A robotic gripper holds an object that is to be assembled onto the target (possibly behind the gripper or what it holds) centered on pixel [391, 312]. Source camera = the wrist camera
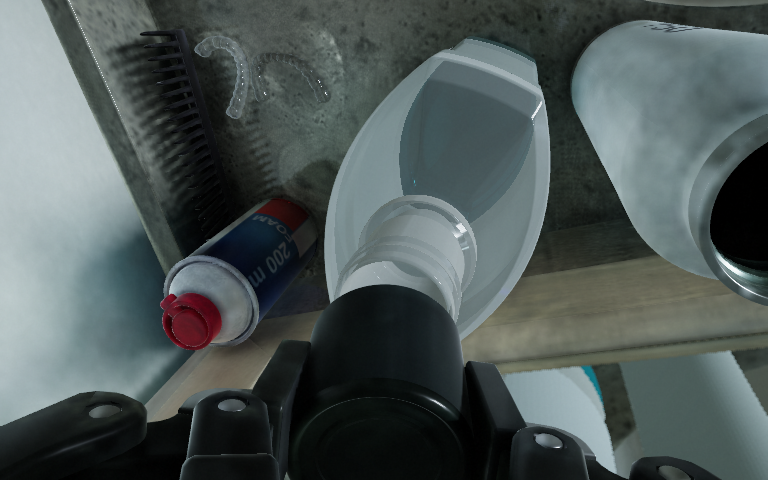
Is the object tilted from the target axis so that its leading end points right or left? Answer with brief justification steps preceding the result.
Leading end at (385, 348)
30 mm back along its center line: (380, 426)
If it were straight, that would be at (356, 422)
The difference has a component of 23.8 px right
At about 4.41 px/mm, that's 23.8 / 4.41 = 5.4 mm
Its tail end leans asin(5.4 / 30) = 10° that way, so its leading end points left
=> left

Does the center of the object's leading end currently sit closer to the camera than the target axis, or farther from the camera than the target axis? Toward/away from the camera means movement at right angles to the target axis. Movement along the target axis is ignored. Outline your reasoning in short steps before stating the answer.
Leading end at (385, 348), target at (391, 312)
Gap along the axis ≈ 6.4 mm
Pushed straight on, it lands at (390, 335)
Its miss has a component of 22.0 px farther from the camera
Scale that way ≈ 2.95 px/mm
Offset = 22.0 / 2.95 = 7.5 mm
=> farther

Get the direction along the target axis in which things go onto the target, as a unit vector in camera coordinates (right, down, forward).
[0.22, -0.39, 0.90]

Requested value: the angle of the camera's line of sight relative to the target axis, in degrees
33°

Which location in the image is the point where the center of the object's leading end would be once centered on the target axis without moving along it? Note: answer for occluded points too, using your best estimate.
(386, 324)
